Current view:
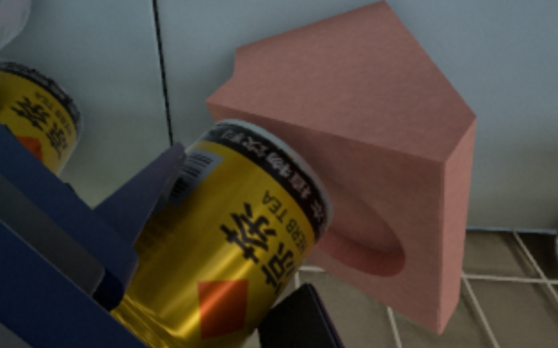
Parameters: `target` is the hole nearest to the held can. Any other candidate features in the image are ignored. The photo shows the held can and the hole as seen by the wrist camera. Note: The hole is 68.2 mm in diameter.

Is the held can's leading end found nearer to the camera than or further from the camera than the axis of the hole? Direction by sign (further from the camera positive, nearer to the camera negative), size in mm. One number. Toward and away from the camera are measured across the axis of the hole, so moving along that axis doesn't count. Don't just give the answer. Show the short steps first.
Leading end at (267, 179), hole at (330, 223)
Gap along the axis ≈ 6.5 mm
Pushed straight in, it lands at (276, 169)
Its miss has a component of 7.8 px nearer to the camera
Scale that way ≈ 0.95 px/mm
Offset = 7.8 / 0.95 = 8.2 mm
Final answer: -8.2
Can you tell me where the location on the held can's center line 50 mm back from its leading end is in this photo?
(188, 269)
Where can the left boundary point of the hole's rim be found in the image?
(271, 175)
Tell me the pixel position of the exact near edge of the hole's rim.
(362, 199)
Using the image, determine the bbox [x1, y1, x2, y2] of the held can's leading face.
[210, 119, 333, 230]
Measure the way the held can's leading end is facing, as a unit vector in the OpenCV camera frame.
[0.62, -0.68, 0.39]
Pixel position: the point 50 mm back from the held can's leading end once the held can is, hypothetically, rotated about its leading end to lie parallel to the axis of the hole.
(186, 267)
